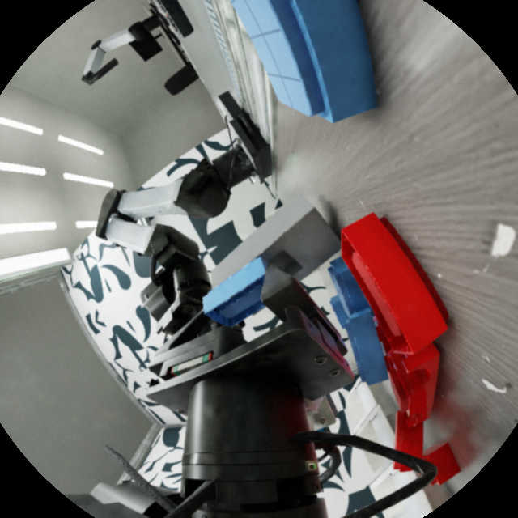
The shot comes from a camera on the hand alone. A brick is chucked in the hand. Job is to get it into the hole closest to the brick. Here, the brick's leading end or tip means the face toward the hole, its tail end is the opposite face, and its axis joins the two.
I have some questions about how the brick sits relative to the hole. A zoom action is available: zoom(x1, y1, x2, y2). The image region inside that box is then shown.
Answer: zoom(140, 180, 390, 430)
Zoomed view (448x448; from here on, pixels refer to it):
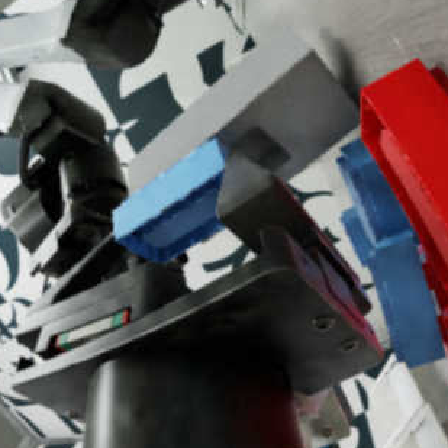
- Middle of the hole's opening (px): (227, 179)
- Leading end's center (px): (180, 185)
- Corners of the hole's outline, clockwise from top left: (161, 201), (255, 123), (292, 157), (204, 225)
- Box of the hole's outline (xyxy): [161, 123, 292, 225]
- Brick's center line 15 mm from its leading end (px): (184, 208)
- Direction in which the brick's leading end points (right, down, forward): [-0.21, -0.61, 0.76]
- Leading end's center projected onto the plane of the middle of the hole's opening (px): (178, 176)
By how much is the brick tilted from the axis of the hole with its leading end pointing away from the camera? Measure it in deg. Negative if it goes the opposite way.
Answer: -1
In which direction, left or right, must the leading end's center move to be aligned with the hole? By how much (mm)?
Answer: 24 mm right
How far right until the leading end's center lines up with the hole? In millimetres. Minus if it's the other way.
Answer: +24
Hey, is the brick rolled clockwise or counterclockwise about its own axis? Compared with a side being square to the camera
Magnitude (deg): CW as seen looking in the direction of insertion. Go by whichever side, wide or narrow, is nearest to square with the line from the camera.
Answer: 31° counterclockwise
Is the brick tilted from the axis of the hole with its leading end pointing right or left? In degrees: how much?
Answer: 1° left
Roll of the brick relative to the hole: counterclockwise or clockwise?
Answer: Clockwise
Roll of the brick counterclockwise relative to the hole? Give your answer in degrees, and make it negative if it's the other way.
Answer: -6
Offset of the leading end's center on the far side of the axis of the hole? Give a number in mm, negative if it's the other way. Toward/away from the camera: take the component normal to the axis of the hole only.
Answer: -12
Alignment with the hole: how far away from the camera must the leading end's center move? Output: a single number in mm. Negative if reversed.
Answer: +12
